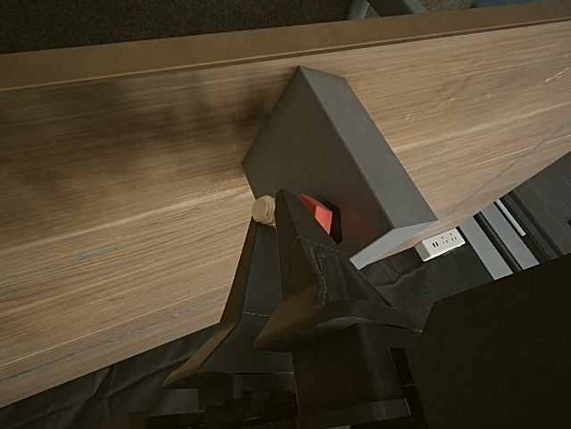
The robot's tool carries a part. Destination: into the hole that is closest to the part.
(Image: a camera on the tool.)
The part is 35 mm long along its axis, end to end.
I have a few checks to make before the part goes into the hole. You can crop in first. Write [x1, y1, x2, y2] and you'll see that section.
[250, 150, 410, 310]
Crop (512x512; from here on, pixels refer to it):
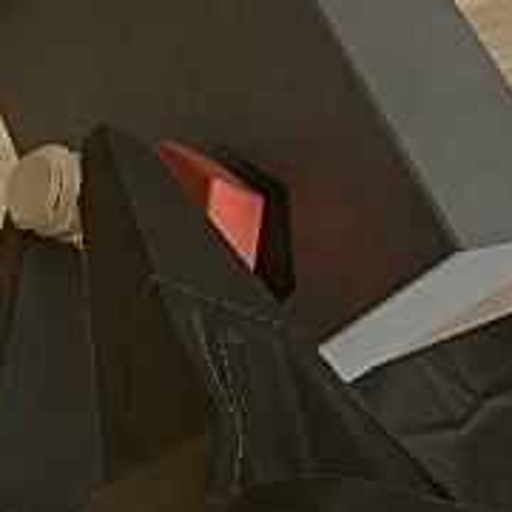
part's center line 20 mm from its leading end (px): (109, 211)
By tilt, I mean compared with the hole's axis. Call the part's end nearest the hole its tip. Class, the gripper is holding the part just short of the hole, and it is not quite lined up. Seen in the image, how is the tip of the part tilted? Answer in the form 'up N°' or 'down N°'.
down 19°
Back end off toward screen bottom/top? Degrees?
Toward screen top, 19°
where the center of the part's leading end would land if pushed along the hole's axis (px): (228, 238)
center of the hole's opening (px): (229, 239)
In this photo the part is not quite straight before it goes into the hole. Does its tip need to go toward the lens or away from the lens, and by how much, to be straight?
Toward the lens, 8°
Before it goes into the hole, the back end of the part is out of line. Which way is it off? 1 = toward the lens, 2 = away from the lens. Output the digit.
1
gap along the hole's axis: 6 mm
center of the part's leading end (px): (199, 243)
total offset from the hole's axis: 0 mm
